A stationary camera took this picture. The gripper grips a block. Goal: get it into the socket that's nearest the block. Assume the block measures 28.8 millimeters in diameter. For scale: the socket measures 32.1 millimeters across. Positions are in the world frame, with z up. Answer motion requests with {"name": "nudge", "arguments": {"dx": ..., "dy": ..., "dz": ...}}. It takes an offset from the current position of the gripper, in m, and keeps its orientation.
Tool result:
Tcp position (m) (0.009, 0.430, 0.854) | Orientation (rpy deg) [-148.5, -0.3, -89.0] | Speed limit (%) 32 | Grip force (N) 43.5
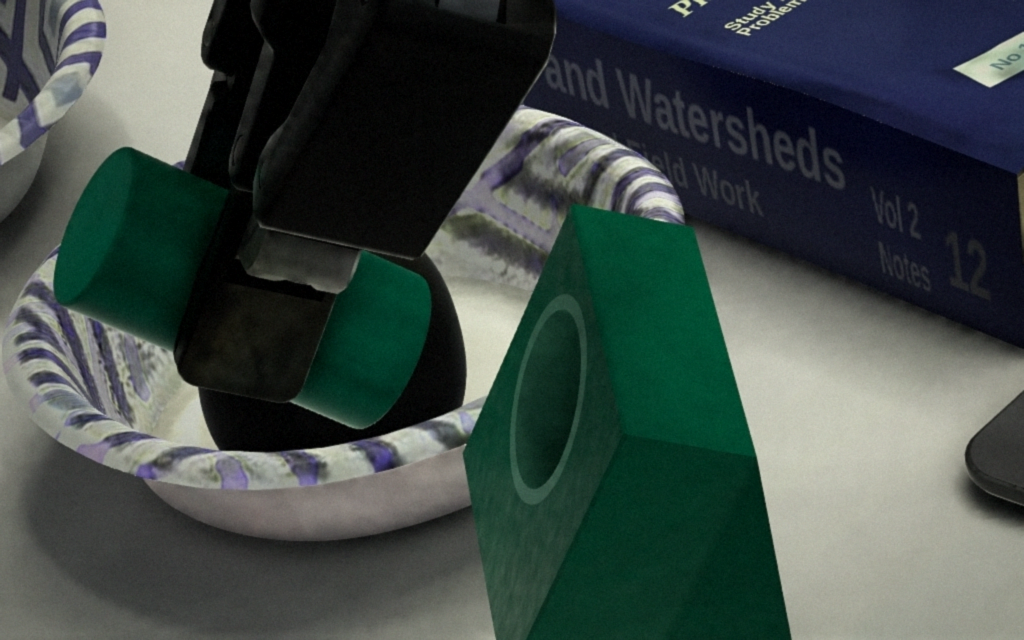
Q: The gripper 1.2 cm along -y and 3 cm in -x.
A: {"name": "nudge", "arguments": {"dx": -0.030, "dy": -0.012, "dz": 0.000}}
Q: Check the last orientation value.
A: [-148.5, -0.3, -89.0]
